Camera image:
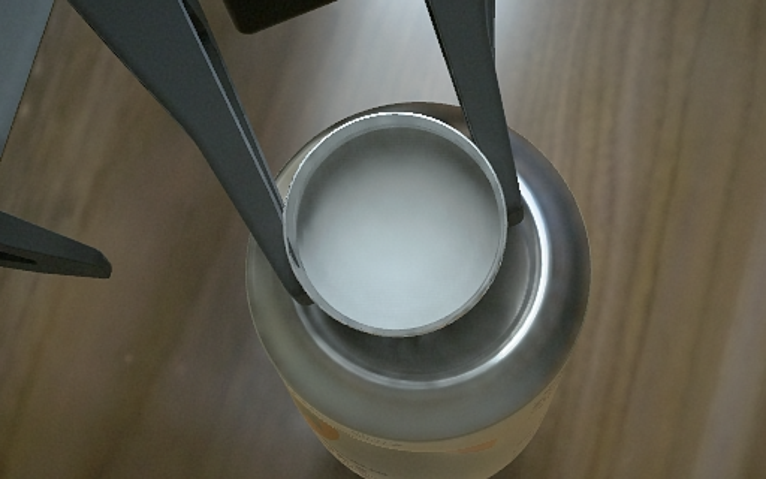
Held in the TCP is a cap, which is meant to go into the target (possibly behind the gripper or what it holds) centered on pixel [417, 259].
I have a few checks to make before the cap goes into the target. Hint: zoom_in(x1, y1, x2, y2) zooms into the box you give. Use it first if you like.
zoom_in(190, 29, 640, 479)
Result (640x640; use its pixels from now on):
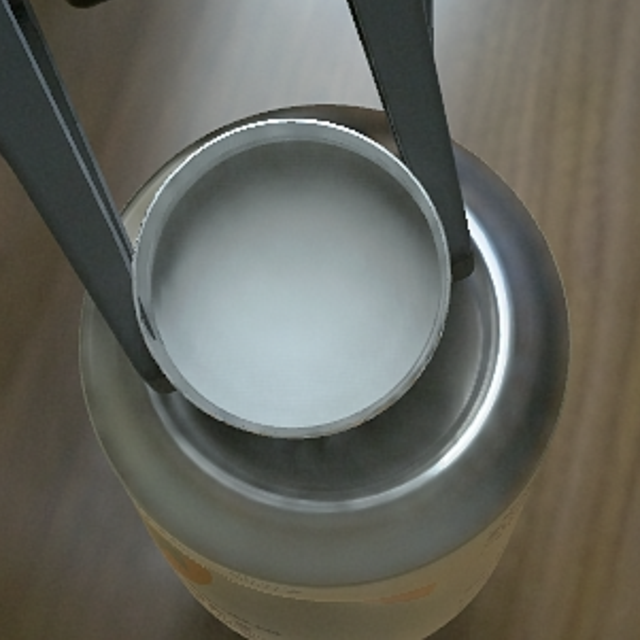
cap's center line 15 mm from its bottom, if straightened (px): [294, 260]
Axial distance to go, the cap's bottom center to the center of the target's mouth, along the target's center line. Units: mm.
Hard to tell when looking along the axis: roughly 0 to 33 mm. A look from the side would help.
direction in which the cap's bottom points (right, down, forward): [0.06, 0.07, 1.00]
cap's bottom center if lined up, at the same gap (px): [321, 306]
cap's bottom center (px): [297, 287]
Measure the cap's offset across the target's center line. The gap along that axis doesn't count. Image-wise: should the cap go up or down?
Down
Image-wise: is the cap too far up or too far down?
Too far up
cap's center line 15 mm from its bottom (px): [291, 278]
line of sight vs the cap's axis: 4.9 degrees
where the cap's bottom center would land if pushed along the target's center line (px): [299, 309]
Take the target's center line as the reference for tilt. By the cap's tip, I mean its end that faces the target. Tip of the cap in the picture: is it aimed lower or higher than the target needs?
higher
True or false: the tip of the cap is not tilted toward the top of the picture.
False
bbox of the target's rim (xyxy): [155, 164, 493, 496]
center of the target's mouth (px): [323, 328]
